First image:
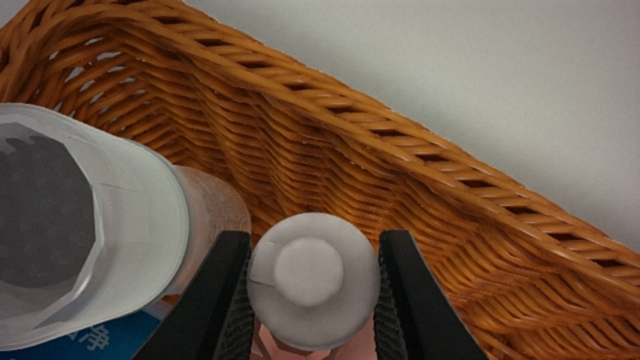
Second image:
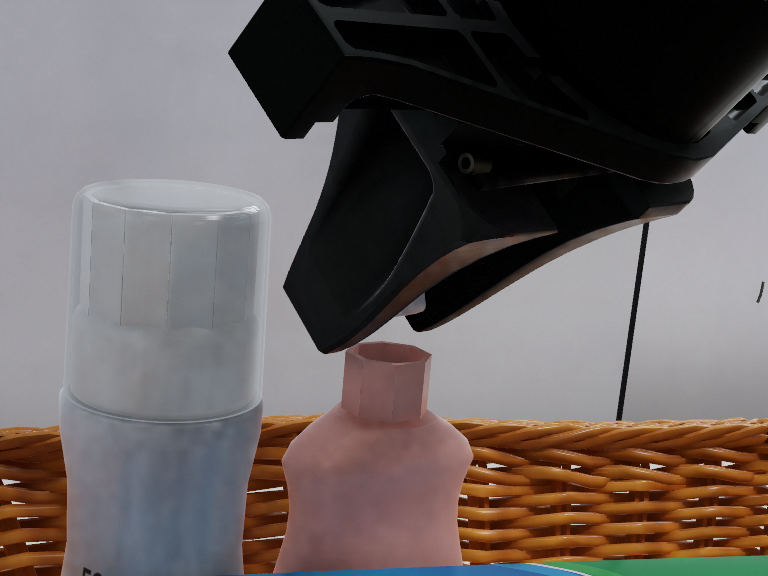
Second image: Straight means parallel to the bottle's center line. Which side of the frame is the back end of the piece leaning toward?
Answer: Left

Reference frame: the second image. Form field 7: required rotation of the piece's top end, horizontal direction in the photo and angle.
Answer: Right, 11°

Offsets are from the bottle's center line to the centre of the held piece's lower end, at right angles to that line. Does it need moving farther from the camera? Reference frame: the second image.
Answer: No.

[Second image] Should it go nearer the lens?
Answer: Yes

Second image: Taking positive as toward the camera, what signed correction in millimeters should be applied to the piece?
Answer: +9.2 mm

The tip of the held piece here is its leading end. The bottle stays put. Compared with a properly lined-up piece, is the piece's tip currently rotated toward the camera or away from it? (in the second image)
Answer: The tip is rotated 10° toward the camera.

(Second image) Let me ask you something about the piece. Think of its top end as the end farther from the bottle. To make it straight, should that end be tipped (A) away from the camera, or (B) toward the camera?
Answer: B

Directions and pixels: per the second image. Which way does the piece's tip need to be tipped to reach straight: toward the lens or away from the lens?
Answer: Away from the lens, by 10°.

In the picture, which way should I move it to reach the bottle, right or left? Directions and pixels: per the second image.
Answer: right

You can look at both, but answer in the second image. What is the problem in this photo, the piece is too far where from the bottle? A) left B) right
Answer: A

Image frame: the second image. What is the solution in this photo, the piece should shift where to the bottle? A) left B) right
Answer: B
